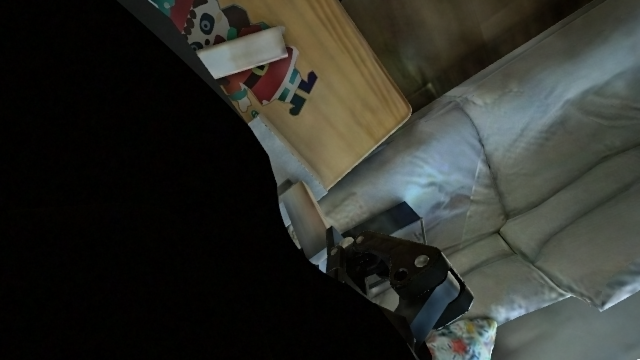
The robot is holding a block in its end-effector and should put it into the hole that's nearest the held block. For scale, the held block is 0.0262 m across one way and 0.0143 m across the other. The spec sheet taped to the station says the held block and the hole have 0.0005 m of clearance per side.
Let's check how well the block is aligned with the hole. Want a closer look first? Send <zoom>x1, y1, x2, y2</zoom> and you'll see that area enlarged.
<zoom>230, 170, 380, 320</zoom>
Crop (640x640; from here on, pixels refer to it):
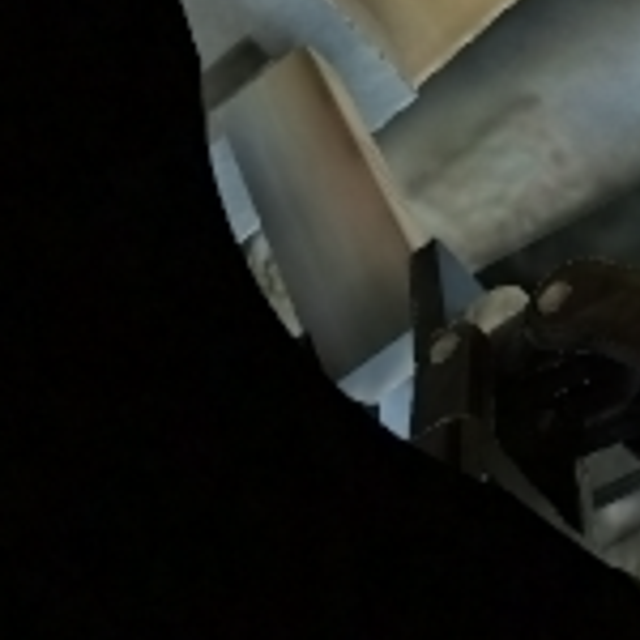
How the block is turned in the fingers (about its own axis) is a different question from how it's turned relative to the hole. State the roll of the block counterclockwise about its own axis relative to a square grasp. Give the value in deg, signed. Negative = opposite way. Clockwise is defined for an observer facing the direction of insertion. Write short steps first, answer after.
Across its leading end, its midline runs from [233, 124] to [320, 56]
Square in the fingers, that would run from [234, 124] to [320, 55]
So it's rolled about 1° clockwise
Answer: -1
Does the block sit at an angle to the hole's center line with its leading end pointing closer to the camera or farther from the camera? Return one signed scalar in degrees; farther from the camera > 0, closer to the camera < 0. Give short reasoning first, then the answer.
Leading end at [276, 90]
50 mm back along its center line: [352, 254]
If it were straight, that would be at [289, 193]
The difference has a component of 78.5 px farther from the camera
At about 4.55 px/mm, that's 78.5 / 4.55 = 17.3 mm
Its tail end leans asin(17.3 / 50) = 20° that way, so its leading end points closer to the camera
Answer: -20
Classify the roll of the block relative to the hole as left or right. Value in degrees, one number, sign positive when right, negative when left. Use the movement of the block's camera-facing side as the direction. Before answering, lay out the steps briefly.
Across its leading end, its midline runs from [233, 124] to [320, 56]
Matched to the hole, that would run from [234, 125] to [319, 55]
So it's rolled about 2° right
Answer: 2
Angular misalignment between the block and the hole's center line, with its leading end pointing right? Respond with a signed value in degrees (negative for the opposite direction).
-14
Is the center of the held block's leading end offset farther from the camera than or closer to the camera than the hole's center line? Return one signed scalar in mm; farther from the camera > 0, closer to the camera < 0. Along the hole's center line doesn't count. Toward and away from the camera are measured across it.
-1.5
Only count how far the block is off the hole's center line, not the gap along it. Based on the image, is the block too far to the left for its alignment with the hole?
No
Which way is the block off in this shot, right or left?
It's off to the right.
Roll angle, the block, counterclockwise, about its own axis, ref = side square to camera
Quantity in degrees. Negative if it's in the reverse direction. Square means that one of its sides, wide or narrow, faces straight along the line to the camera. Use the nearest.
19
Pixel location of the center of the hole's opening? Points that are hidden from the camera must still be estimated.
[226, 93]
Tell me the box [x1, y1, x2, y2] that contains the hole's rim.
[161, 33, 291, 150]
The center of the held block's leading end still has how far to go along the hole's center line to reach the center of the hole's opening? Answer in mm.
Can't tell exactly from this far: probably 0 to 14 mm. A closer look would settle it.
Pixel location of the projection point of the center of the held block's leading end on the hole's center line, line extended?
[226, 100]
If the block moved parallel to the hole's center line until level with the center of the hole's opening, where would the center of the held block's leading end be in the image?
[276, 83]
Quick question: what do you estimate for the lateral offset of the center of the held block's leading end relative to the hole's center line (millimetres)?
11.7
